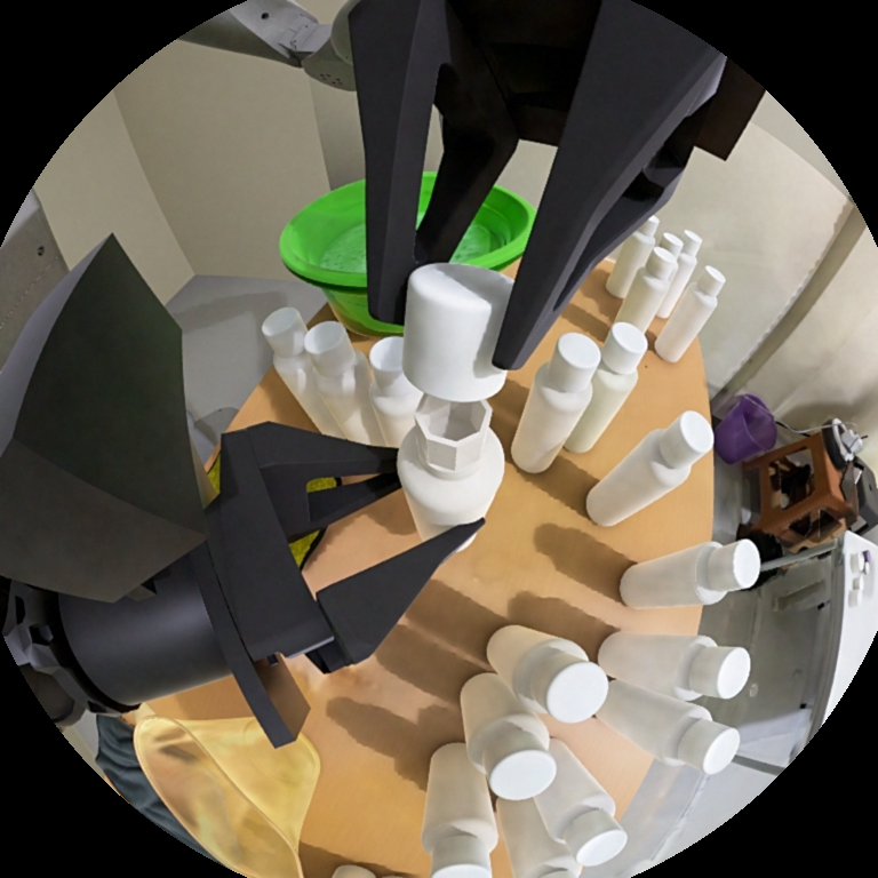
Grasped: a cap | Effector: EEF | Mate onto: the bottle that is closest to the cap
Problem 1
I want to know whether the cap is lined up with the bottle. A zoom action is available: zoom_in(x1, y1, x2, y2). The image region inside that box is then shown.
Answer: zoom_in(340, 210, 600, 470)
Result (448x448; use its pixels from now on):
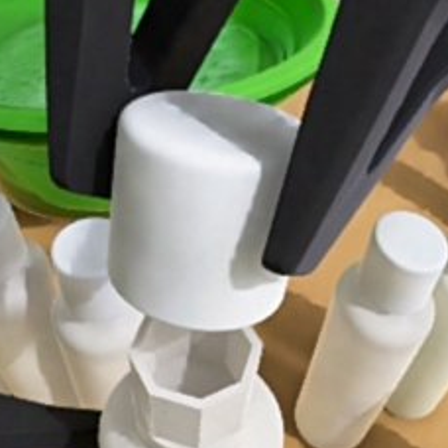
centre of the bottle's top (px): (195, 347)
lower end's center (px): (196, 273)
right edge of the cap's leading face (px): (282, 285)
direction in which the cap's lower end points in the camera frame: [-0.12, 0.67, 0.74]
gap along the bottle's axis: 9 mm
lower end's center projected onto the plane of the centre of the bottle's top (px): (195, 312)
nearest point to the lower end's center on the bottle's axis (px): (196, 309)
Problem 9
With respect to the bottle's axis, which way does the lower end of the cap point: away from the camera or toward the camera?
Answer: toward
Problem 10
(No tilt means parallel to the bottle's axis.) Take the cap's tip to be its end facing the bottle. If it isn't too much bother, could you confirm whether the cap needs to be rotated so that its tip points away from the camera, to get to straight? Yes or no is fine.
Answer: Yes
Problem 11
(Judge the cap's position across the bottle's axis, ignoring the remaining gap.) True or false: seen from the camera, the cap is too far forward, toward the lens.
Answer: False
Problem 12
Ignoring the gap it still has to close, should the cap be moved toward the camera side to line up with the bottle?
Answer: Yes
